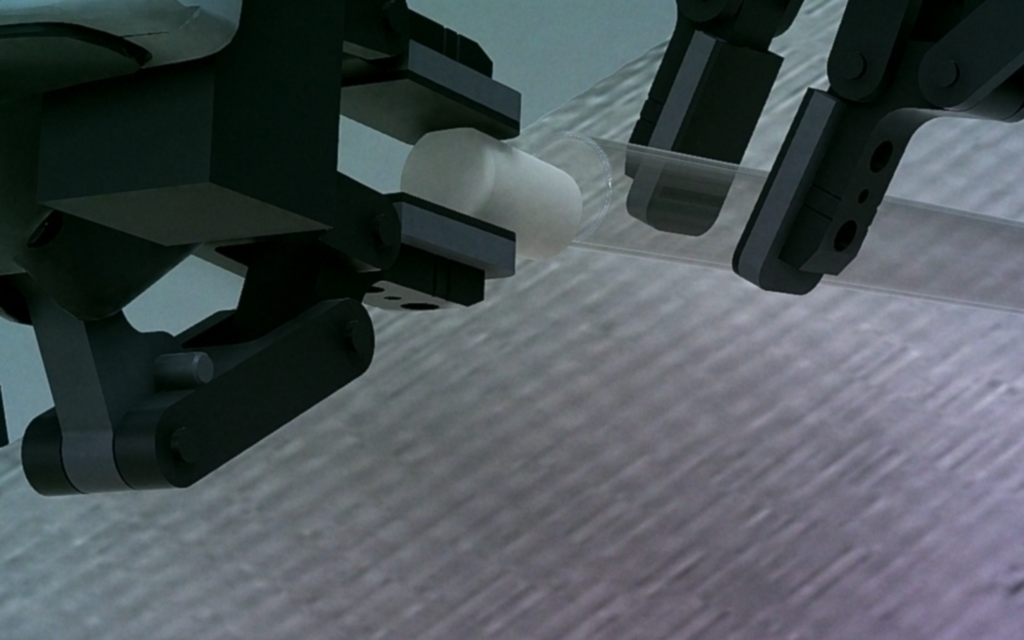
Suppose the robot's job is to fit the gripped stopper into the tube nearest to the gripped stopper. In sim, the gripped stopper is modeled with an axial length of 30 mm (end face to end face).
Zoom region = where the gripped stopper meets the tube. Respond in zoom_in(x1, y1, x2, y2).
zoom_in(340, 60, 660, 380)
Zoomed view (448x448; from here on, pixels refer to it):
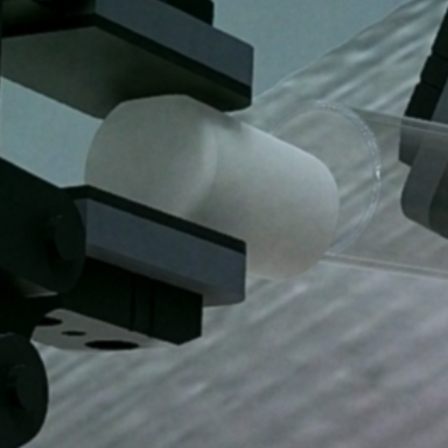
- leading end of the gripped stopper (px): (289, 217)
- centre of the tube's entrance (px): (311, 180)
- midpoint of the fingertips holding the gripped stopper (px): (151, 172)
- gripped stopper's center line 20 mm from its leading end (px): (194, 183)
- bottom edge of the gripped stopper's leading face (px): (274, 281)
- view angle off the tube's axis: 35°
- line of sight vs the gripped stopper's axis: 37°
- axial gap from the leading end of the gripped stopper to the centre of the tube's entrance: 6.2 mm
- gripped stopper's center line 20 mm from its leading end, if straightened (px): (194, 201)
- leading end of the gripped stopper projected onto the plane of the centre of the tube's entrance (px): (318, 222)

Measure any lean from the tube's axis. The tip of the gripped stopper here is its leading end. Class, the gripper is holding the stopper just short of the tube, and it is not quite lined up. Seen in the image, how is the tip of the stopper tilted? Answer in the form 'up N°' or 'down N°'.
down 6°

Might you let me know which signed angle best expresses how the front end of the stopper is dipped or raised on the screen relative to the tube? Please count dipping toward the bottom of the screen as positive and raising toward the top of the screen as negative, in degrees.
+6°

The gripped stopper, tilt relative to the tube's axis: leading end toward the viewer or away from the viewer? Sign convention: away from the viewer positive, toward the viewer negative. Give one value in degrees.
-2

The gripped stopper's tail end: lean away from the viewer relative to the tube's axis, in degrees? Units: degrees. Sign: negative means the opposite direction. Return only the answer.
2

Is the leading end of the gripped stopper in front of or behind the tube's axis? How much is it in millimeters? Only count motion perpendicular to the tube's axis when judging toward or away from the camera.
2.1 mm in front

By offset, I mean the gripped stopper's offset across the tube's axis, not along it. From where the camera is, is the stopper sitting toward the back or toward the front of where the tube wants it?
front
